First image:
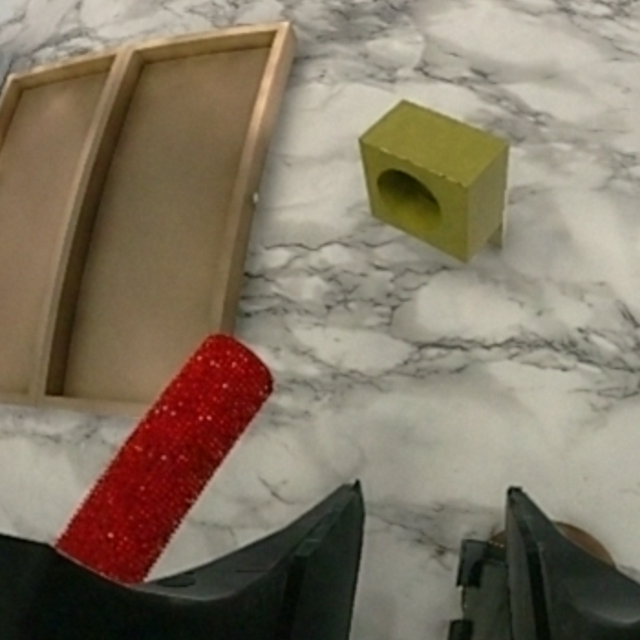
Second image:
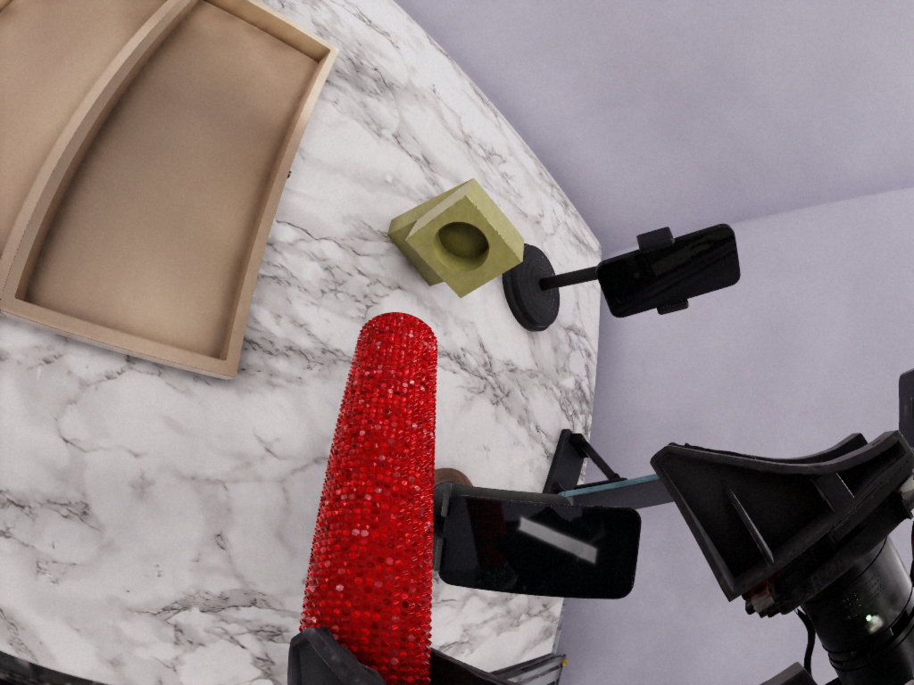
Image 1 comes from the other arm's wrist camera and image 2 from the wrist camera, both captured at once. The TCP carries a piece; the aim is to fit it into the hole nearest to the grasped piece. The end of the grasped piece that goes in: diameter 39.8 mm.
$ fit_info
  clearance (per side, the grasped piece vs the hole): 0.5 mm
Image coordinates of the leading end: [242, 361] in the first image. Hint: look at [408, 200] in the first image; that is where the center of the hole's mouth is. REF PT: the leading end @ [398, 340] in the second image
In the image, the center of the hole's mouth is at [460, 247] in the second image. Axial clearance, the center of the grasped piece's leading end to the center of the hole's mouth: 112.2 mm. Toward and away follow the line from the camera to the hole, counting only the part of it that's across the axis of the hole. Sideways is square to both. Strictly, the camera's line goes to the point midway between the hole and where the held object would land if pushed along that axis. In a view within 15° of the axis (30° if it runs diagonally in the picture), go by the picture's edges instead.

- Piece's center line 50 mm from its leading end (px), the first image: [176, 448]
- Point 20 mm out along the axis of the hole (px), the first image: [384, 226]
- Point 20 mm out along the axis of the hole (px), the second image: [455, 261]
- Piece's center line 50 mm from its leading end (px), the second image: [387, 421]
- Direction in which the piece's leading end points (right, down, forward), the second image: [-0.01, -0.66, 0.75]
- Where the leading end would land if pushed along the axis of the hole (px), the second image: [443, 237]
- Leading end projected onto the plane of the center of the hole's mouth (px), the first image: [388, 197]
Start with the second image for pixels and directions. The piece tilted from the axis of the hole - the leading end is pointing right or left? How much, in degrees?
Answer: Left, 9.7°
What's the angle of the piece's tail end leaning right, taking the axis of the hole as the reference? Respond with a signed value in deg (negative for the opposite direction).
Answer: 9.7
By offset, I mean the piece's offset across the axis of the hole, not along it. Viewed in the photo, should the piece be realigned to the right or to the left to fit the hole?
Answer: Right
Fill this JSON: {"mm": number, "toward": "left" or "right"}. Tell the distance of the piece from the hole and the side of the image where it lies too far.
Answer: {"mm": 14, "toward": "left"}
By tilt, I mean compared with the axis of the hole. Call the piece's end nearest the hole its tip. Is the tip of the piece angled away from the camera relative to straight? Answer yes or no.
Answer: yes
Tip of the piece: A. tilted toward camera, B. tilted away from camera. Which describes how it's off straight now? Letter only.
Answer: B
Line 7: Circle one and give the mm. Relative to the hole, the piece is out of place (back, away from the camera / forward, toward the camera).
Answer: Forward, toward the camera, 2 mm
